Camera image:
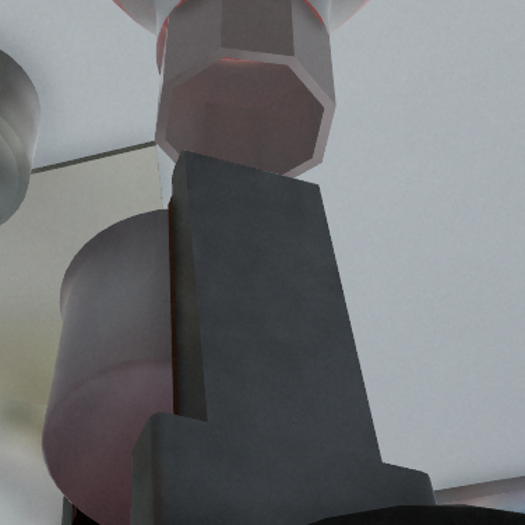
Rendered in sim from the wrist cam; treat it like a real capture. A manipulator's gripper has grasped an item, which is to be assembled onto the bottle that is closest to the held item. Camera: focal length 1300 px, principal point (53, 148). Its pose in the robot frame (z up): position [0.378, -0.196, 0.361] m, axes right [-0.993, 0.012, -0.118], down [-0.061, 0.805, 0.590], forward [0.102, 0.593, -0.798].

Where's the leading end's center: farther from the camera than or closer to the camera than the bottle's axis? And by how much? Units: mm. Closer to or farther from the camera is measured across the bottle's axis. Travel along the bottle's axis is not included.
Farther, 4 mm

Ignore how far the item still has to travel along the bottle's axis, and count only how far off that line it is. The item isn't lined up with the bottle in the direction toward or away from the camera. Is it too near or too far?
Too far

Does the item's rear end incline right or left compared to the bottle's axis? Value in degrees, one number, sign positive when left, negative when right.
1

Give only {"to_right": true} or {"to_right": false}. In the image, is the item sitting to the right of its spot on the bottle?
{"to_right": false}

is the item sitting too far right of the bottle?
no

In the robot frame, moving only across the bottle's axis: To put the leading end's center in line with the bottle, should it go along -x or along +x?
-x

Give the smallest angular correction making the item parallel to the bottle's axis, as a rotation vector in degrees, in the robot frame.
[0, -1, 0]

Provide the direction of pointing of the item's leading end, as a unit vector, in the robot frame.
[-0.02, 0.00, -1.00]
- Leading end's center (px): (194, 313)
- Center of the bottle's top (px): (242, 123)
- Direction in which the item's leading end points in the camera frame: [0.14, -0.59, 0.79]
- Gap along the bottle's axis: 32 mm
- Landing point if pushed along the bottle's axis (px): (202, 148)
